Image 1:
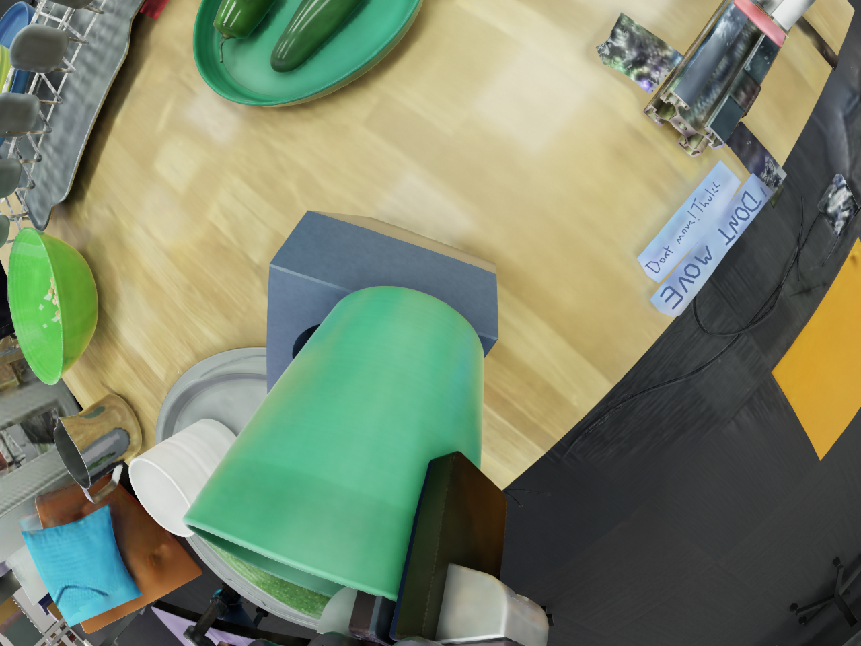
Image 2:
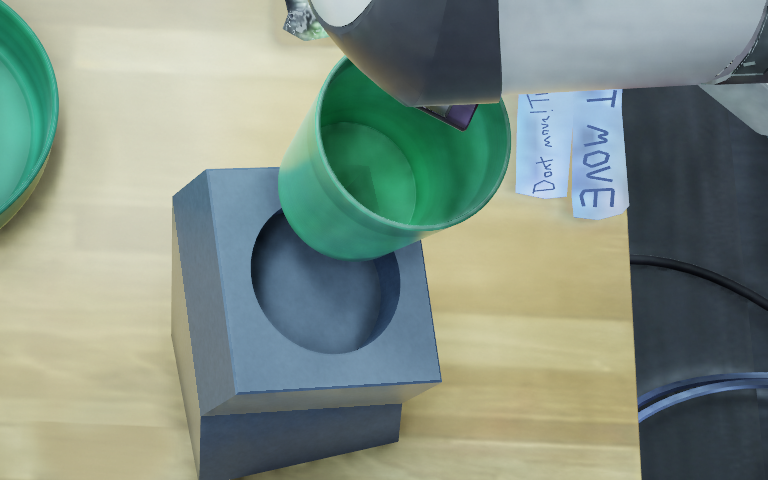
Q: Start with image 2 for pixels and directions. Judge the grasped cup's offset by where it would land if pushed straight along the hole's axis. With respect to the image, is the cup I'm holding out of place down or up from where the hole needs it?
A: up
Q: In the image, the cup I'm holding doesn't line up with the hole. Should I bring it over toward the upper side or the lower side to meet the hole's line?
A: lower
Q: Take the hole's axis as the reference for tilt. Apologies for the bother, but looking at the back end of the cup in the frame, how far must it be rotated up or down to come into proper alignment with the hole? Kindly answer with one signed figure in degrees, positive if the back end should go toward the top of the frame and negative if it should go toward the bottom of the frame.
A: +2°
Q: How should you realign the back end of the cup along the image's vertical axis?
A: Tilt it up
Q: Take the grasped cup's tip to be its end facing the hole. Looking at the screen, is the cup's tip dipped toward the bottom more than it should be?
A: No
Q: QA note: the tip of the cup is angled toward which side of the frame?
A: Right
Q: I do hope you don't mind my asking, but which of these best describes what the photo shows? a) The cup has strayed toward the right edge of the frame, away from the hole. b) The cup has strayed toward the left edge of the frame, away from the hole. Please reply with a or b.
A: a
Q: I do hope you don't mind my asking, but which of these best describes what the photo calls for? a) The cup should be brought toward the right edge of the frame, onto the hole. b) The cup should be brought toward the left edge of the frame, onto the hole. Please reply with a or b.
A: b
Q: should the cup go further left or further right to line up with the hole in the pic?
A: further left
